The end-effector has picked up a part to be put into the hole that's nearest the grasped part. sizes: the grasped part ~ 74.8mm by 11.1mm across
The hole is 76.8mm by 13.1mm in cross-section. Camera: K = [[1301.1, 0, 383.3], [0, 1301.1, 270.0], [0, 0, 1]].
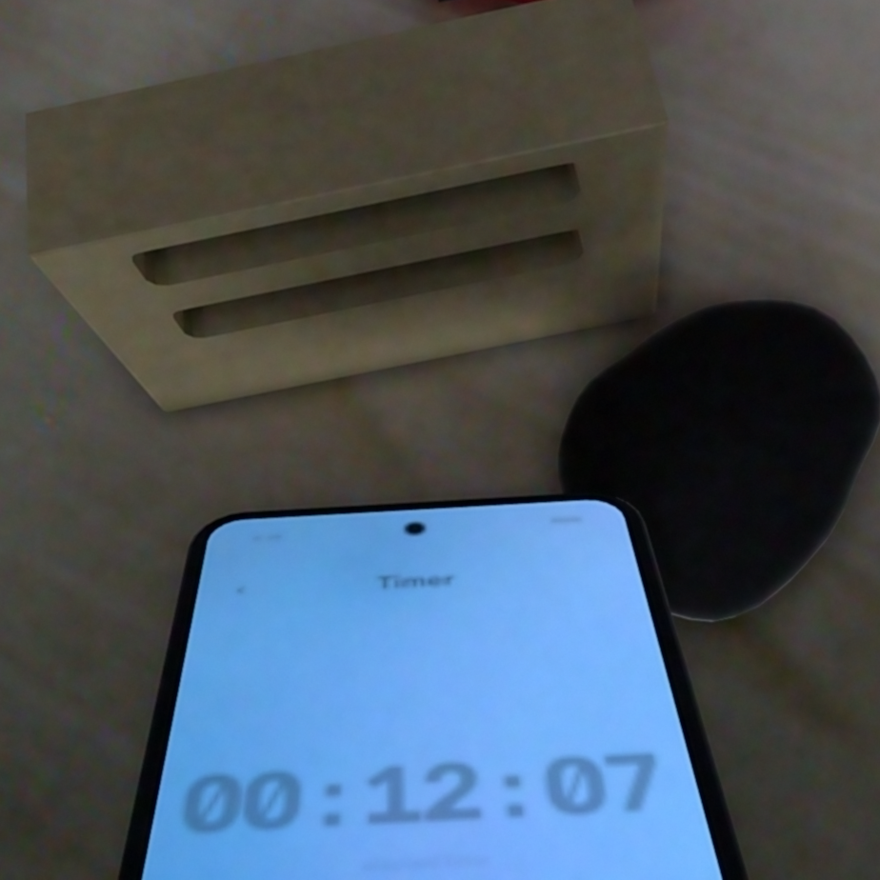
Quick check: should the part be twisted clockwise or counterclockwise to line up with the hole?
counterclockwise
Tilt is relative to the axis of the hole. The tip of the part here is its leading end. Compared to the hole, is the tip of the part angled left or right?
Right.
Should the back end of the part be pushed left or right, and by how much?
Right, 4°
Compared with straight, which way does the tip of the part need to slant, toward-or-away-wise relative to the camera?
Toward the camera
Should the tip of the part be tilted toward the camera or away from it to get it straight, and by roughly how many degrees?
Toward the camera, 36°
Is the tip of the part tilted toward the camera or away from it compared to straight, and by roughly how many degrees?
Away from the camera, 36°
